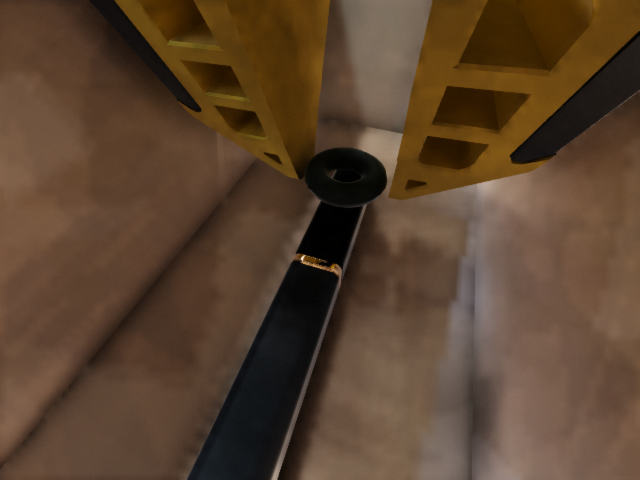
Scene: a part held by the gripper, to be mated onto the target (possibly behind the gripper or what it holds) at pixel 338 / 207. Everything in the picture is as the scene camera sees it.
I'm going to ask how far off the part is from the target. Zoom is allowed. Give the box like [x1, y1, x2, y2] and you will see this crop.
[250, 120, 460, 330]
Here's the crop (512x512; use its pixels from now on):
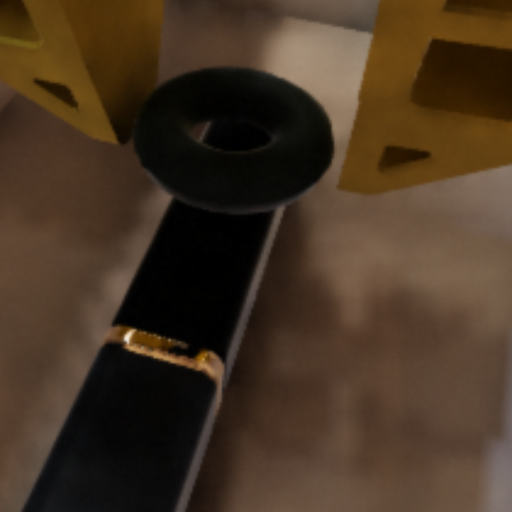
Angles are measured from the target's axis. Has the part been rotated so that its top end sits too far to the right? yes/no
yes
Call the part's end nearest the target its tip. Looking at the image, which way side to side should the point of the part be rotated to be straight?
Right
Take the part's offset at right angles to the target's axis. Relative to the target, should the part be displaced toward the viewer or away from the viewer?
Toward the viewer
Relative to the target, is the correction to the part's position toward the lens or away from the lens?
Toward the lens
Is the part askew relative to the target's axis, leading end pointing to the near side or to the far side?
Near side
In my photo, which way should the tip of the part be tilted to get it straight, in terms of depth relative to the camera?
Away from the camera
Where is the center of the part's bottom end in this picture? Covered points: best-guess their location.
(230, 155)
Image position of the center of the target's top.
(215, 213)
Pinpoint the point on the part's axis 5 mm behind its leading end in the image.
(233, 123)
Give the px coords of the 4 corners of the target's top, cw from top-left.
(216, 102), (301, 118), (213, 370), (101, 337)
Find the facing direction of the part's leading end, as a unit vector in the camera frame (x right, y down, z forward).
[-0.01, 0.65, 0.76]
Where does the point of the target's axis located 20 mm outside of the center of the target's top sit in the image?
(221, 83)
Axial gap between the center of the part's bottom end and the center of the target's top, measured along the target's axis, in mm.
4.3 mm
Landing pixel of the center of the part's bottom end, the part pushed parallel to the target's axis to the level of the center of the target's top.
(228, 178)
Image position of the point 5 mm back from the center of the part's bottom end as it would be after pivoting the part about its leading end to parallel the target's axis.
(232, 125)
